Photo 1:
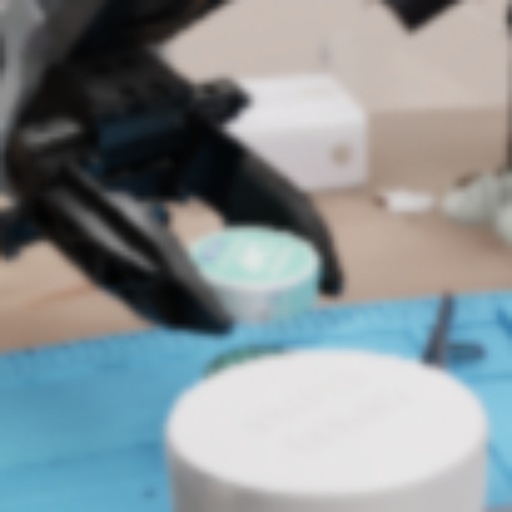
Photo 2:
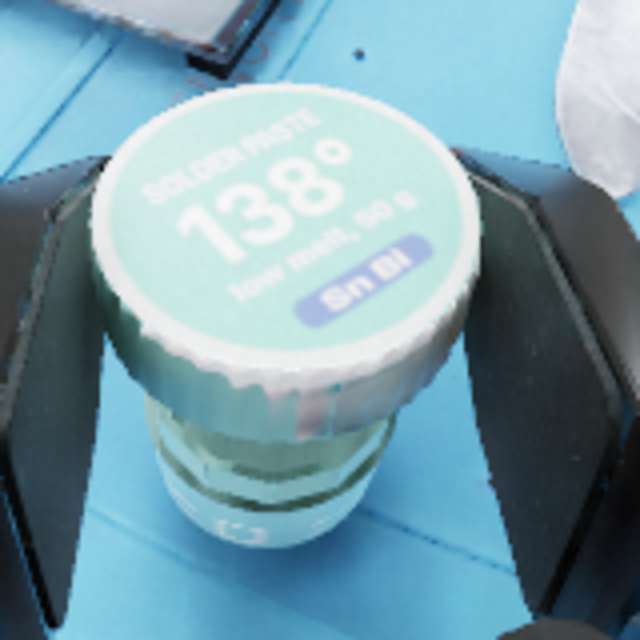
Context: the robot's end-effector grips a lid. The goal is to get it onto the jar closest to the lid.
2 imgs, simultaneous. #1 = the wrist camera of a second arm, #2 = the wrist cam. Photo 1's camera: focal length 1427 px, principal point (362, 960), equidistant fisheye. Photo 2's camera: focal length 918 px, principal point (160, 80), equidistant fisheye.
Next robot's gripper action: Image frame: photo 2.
Swing the lid's upper end 8° toward the viewer, pivoting on its lower end. Shift the lid 2.5 mm away from the viewer. Then push it straight on.
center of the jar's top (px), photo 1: (259, 368)
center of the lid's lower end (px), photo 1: (250, 292)
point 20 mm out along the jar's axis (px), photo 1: (256, 307)
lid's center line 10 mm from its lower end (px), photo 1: (251, 262)
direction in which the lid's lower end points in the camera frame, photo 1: [-0.09, 0.56, 0.82]
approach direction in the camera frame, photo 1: [0.00, 0.65, 0.76]
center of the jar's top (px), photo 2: (274, 363)
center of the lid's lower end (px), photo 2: (282, 285)
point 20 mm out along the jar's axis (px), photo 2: (280, 284)
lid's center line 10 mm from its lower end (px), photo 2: (286, 220)
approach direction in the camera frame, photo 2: [0.07, 0.69, 0.72]
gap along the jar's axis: 24.1 mm
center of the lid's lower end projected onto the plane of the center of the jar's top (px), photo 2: (274, 381)
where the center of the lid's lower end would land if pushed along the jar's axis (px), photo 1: (253, 365)
